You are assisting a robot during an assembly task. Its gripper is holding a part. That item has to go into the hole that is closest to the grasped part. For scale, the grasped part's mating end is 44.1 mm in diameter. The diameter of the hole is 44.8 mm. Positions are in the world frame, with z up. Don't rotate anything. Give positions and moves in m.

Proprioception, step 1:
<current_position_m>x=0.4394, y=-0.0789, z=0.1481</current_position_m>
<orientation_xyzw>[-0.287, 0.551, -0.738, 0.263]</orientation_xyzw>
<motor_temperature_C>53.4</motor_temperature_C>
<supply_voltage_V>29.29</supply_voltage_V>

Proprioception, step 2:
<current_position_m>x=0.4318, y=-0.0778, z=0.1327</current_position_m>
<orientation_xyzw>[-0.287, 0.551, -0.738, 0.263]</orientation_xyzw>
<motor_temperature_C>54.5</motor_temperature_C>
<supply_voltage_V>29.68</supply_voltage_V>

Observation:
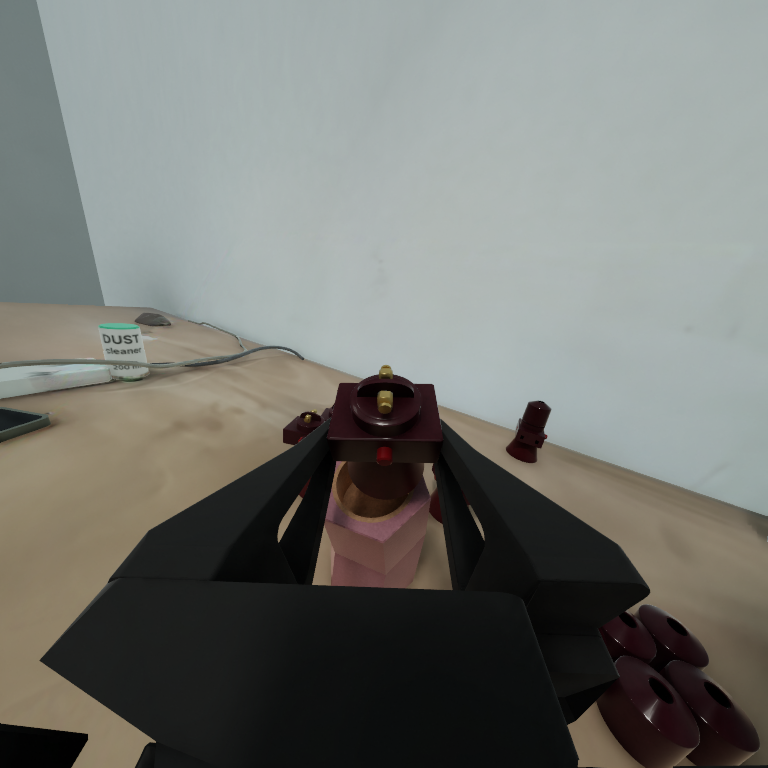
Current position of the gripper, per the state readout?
x=0.4318, y=-0.0778, z=0.1327
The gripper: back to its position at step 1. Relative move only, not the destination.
x=0.0076, y=-0.0011, z=0.0154
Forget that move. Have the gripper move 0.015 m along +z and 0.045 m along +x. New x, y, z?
x=0.4768, y=-0.0778, z=0.1477
